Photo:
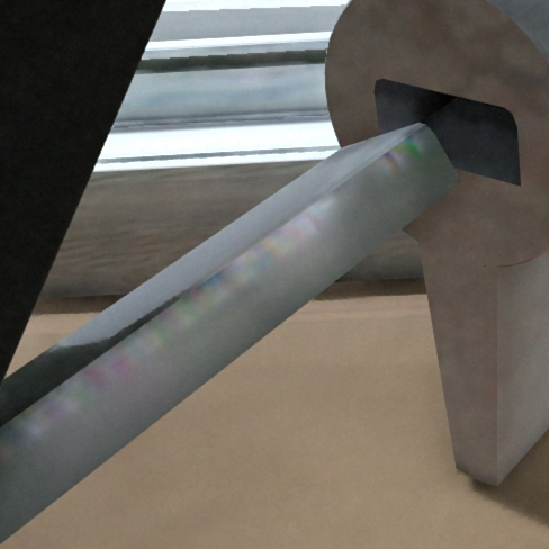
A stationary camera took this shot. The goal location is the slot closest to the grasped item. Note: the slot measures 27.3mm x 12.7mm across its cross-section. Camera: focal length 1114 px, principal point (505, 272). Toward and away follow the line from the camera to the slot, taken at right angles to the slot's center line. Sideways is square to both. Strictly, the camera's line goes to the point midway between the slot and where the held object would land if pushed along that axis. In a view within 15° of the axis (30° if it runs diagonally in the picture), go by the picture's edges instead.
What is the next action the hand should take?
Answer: Tilt the grasped item's rear end 7° closer to the camera, pivoting on its leading end. Twist it 28° clockwise, as seen from its rear end. Then slide it straight in.
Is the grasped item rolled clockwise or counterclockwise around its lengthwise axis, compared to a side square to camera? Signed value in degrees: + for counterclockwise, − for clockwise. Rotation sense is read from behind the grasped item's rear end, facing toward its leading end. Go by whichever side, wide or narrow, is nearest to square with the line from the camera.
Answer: -12
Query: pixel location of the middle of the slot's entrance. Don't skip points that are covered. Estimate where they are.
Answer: (445, 130)
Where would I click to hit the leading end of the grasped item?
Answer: (396, 164)
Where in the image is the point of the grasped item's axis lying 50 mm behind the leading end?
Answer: (125, 362)
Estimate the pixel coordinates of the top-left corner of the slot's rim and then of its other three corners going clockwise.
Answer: (372, 75), (517, 110), (520, 186), (380, 147)
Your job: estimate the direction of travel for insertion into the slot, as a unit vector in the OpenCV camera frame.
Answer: [0.54, -0.49, 0.68]
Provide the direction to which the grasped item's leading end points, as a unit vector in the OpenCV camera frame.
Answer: [0.60, -0.54, 0.59]
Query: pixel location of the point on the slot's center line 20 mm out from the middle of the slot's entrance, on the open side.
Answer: (364, 186)
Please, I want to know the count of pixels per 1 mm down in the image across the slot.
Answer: 6.5
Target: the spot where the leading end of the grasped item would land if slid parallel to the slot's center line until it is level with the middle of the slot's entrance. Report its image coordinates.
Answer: (443, 131)
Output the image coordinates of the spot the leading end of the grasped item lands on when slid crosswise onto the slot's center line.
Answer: (397, 163)
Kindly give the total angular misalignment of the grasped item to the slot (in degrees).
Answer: 7°
